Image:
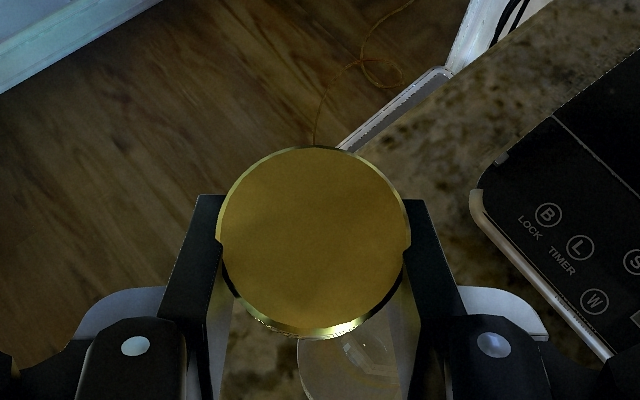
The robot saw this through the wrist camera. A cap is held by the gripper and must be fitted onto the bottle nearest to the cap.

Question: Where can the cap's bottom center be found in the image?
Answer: (312, 255)

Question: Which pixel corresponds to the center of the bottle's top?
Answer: (397, 318)

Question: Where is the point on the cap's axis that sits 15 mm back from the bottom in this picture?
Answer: (313, 237)

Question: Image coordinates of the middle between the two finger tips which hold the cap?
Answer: (311, 235)

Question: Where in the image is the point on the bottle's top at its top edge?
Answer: (393, 259)

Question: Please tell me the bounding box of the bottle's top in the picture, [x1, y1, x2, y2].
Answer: [336, 259, 458, 383]

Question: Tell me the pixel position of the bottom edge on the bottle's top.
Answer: (400, 383)

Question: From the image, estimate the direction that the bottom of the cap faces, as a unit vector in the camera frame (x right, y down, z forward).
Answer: [-0.03, 0.31, 0.95]

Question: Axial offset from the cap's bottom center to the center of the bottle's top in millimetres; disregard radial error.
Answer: Hard to tell from nearly end-on: probably 30 to 45 mm. A side view would help.

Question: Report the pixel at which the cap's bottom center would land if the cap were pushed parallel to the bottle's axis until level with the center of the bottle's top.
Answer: (310, 290)

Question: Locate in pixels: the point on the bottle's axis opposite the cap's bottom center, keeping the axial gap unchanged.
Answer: (423, 291)

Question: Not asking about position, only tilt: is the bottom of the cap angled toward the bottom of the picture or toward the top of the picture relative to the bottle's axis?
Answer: up

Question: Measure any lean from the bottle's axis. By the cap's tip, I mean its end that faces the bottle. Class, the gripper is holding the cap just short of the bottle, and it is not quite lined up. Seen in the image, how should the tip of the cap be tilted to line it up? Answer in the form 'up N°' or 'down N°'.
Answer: down 5°

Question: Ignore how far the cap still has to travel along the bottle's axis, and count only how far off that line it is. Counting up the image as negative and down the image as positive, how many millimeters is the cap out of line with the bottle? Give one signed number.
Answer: -7.4 mm

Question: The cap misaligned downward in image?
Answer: No

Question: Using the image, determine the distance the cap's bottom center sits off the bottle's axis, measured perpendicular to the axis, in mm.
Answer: 24.0 mm
